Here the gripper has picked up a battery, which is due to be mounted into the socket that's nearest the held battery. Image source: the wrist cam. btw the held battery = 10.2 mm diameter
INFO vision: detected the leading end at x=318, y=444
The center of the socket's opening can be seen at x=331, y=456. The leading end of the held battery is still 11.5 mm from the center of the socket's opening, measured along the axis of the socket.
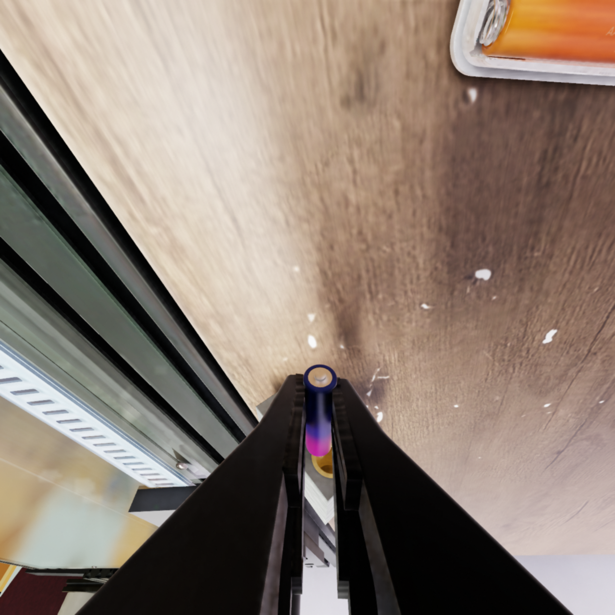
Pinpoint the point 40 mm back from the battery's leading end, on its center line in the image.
x=319, y=383
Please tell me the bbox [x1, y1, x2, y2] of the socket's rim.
[315, 440, 347, 473]
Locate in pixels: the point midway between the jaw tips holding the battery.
x=319, y=394
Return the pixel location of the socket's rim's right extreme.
x=347, y=458
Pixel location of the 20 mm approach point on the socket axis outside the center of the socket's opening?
x=333, y=433
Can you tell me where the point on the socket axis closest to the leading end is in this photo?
x=332, y=443
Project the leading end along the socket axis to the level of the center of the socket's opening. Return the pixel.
x=318, y=456
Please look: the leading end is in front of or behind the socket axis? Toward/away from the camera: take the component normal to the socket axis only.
In front
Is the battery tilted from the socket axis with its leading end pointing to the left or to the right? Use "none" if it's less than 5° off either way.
none
